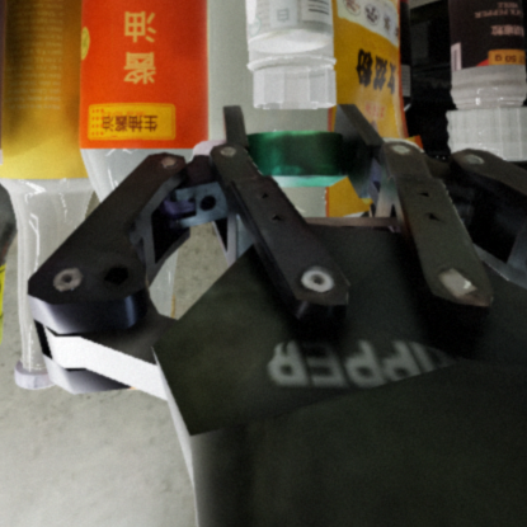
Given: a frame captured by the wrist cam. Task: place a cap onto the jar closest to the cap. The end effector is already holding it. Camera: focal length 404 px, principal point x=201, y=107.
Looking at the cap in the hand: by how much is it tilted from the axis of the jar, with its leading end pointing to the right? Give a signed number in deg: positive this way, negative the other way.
-1
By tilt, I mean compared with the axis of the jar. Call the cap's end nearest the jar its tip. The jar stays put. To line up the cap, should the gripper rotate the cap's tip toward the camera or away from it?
Rotate the tip 4° toward the camera.
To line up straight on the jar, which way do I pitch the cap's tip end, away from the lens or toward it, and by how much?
Toward the lens, 4°
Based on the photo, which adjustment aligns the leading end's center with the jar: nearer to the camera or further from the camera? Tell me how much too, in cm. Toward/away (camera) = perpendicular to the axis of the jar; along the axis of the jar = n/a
Can't tell exactly from this view: probably between 0.40 cm nearer and 2.00 cm further. I'd look again from closer, or from another side.
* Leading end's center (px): x=289, y=136
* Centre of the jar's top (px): x=293, y=106
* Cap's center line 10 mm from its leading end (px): x=290, y=161
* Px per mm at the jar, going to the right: 2.3
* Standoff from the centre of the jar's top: 1.37 cm
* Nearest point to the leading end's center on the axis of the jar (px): x=293, y=137
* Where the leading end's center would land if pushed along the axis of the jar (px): x=288, y=102
